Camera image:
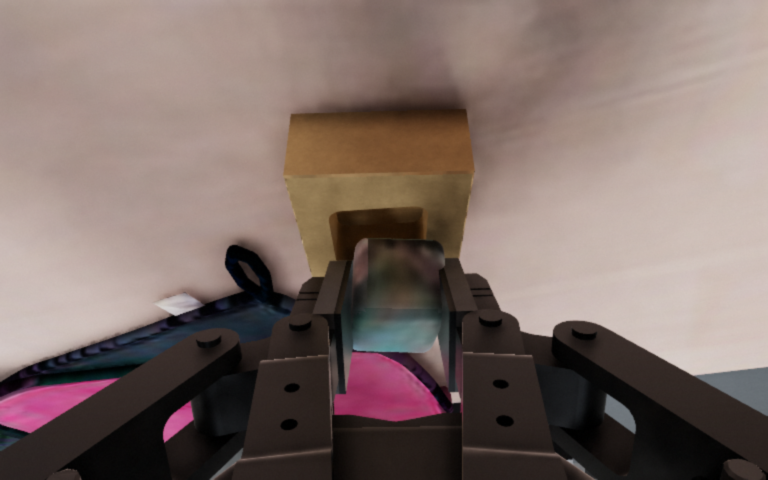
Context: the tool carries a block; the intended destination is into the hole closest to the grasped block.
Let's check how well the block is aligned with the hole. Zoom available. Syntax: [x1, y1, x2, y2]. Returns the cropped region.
[280, 160, 530, 410]
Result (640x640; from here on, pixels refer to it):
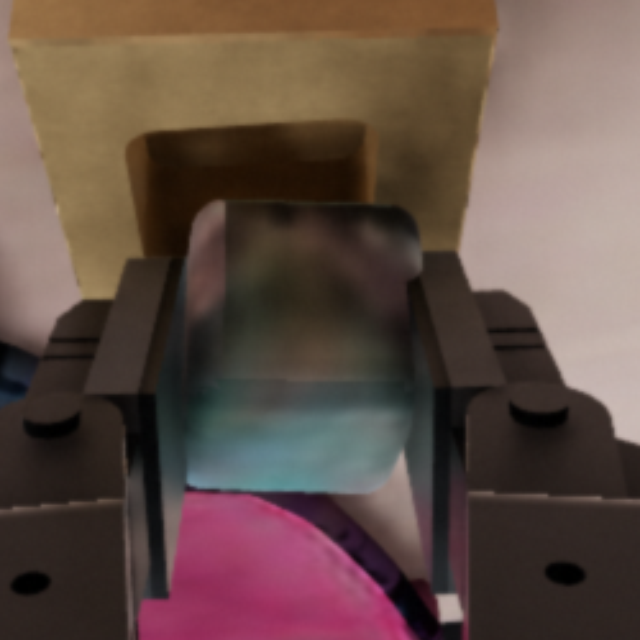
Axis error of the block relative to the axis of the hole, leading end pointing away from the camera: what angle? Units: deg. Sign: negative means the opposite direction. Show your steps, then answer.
If it were straight, the block would be seen about 58° from end-on
It's seen about 55° from end-on
Its rear end leans 58 - 55 = 3° towards the camera, so its leading end points away from the camera
Answer: +3
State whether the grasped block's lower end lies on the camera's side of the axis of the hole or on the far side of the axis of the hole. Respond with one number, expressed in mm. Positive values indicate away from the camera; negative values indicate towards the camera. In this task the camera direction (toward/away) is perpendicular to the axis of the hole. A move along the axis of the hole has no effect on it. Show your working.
Leading end at (293, 255), hole at (253, 199)
Gap along the axis ≈ 2.9 mm
Pushed straight in, it lands at (292, 235)
Its miss has a component of 36.5 px away from the camera
Scale that way ≈ 4.63 px/mm
Offset = 36.5 / 4.63 = 7.9 mm
Answer: +7.9
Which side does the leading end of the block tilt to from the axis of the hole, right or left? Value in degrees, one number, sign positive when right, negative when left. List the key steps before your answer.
Leading end at (293, 255)
20 mm back along its center line: (296, 404)
If it were straight, that would be at (297, 408)
The difference has a component of 0.8 px left
At about 9.02 px/mm, that's 0.8 / 9.02 = 0.1 mm
Its rear end leans asin(0.1 / 20) = 0° that way
Answer: 0
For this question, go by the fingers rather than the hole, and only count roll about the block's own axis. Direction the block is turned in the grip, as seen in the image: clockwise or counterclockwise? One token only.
clockwise
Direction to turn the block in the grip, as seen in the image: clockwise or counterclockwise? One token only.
counterclockwise
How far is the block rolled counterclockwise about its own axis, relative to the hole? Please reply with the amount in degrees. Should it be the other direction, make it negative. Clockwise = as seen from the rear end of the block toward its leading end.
-9
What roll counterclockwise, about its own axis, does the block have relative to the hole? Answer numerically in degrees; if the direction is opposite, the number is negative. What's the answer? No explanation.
-9
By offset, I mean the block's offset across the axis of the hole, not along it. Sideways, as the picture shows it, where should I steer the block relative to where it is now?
Further left
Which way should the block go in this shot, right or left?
It should go left.
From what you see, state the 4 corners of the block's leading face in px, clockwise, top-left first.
(200, 182), (416, 197), (374, 318), (183, 307)
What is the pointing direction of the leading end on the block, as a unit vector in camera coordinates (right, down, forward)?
[-0.01, -0.80, 0.60]
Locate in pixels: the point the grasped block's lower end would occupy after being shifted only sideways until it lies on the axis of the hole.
(253, 219)
